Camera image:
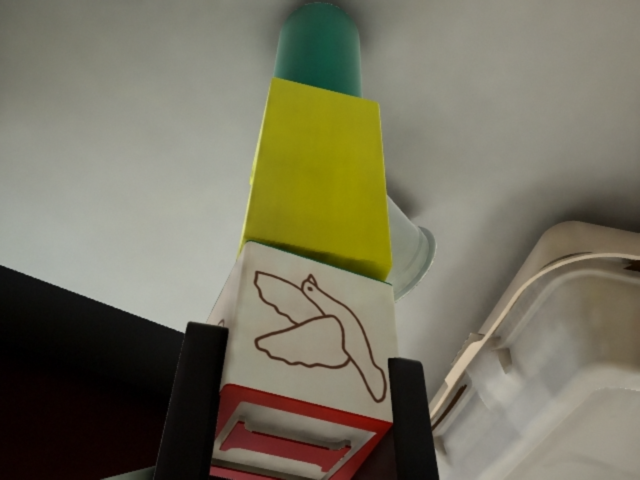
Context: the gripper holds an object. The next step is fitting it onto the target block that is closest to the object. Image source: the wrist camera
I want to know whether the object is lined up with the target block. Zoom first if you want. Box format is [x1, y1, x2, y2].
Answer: [100, 130, 450, 480]
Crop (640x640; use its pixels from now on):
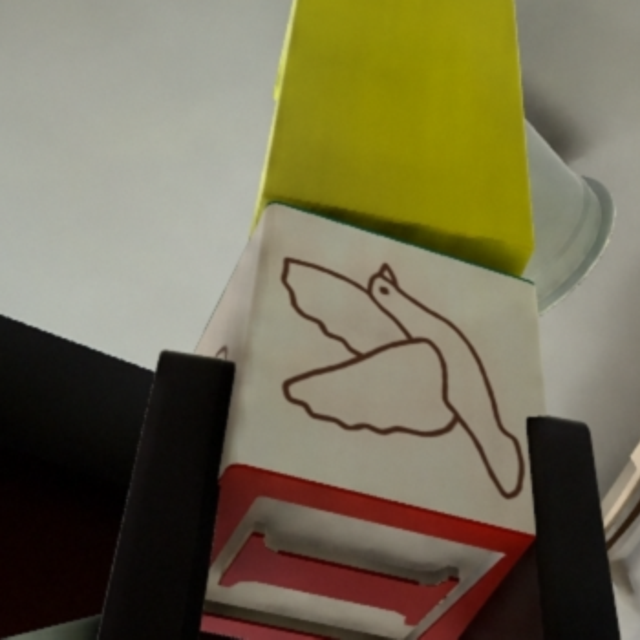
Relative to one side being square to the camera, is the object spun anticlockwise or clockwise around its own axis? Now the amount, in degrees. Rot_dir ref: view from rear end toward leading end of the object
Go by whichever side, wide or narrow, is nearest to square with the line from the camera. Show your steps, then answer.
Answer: Across its leading end, its midline runs from (224, 288) to (475, 361)
Square to the camera, that would run from (218, 318) to (489, 334)
So it's rolled about 20° clockwise
Final answer: Clockwise, 20°
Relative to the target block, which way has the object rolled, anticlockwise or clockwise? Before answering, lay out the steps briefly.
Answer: Across its leading end, its midline runs from (224, 288) to (475, 361)
Matched to the target block, that would run from (219, 302) to (484, 348)
So it's rolled about 9° clockwise
Final answer: Clockwise
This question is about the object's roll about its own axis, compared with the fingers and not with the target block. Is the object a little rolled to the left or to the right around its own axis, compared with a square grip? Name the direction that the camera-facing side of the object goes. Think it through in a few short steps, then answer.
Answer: Across its leading end, its midline runs from (224, 288) to (475, 361)
Square in the fingers, that would run from (220, 299) to (482, 351)
So it's rolled about 7° to the right
Final answer: Right
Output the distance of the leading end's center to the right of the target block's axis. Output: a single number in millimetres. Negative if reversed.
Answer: -1.7
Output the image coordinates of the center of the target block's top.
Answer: (370, 312)
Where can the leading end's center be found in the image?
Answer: (354, 326)
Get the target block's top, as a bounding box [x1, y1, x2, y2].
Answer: [222, 195, 539, 407]
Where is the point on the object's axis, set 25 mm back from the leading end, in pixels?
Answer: (341, 535)
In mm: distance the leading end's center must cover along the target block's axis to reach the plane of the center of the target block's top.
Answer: 2.5 mm
